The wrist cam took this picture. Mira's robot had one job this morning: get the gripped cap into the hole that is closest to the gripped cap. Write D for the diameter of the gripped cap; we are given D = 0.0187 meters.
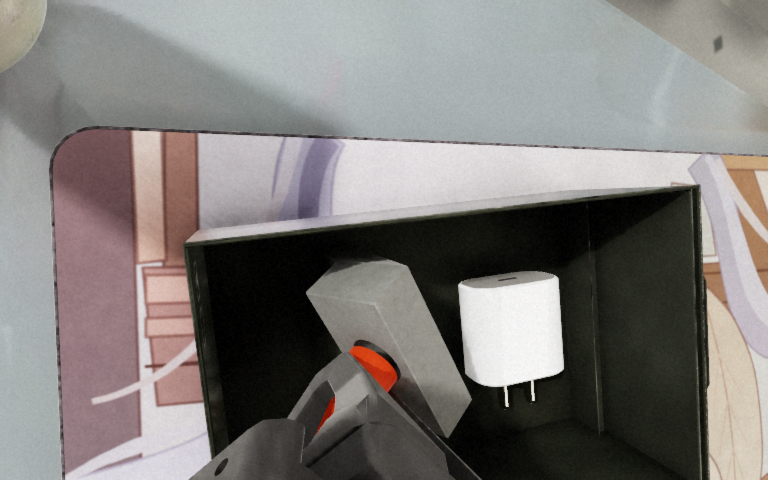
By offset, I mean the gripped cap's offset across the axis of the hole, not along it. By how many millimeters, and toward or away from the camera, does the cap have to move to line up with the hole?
2.7 mm toward the camera.
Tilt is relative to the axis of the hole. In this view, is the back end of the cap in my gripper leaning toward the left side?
No
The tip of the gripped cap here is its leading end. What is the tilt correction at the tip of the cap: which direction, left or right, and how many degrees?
Right, 3.7°
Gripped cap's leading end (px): [373, 364]
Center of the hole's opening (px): [376, 360]
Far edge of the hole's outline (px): [369, 369]
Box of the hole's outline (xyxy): [353, 339, 400, 381]
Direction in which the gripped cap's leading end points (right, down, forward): [0.52, -0.64, 0.57]
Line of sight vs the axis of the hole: 65.9°
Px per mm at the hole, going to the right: 3.0
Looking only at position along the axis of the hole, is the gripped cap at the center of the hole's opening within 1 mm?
Yes
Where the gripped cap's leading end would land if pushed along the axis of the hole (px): [374, 363]
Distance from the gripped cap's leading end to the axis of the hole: 2.7 mm
